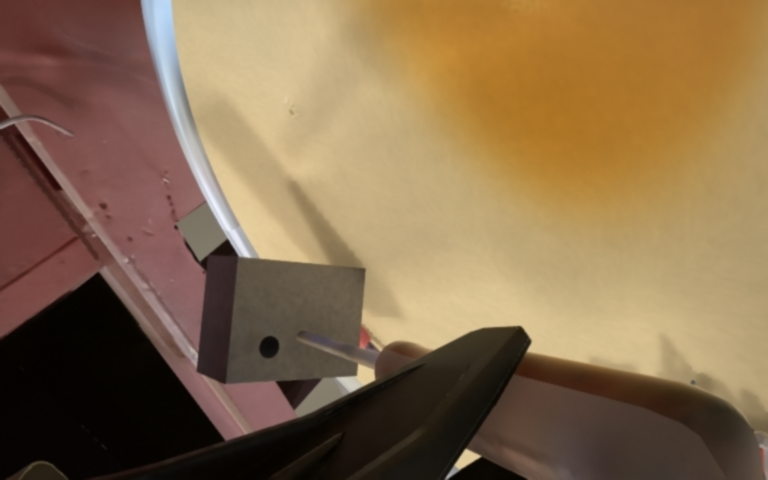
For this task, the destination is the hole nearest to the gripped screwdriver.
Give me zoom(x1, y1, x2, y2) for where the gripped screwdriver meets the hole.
zoom(230, 240, 380, 390)
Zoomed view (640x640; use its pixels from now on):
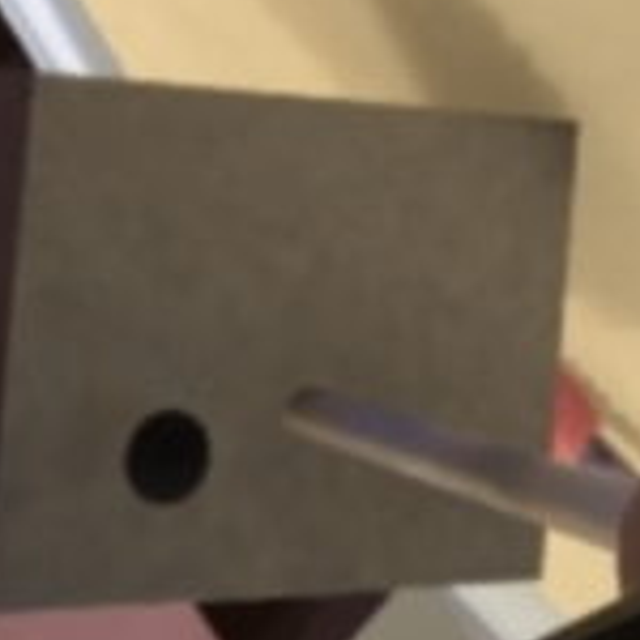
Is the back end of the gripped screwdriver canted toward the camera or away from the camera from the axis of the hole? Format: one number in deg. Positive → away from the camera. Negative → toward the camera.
-13.1
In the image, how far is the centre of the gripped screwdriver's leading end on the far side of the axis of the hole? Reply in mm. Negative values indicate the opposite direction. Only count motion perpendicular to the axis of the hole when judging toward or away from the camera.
3.2
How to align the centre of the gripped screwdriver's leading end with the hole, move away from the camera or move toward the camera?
toward
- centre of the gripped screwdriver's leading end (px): [305, 410]
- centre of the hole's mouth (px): [167, 457]
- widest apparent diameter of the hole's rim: 98 px
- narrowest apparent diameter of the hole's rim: 83 px
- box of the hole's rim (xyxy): [124, 409, 210, 505]
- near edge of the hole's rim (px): [126, 447]
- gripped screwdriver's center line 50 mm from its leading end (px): [543, 490]
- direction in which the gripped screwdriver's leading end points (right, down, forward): [-0.45, 0.04, 0.89]
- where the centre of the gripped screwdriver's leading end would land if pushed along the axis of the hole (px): [219, 390]
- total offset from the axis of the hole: 7.6 mm
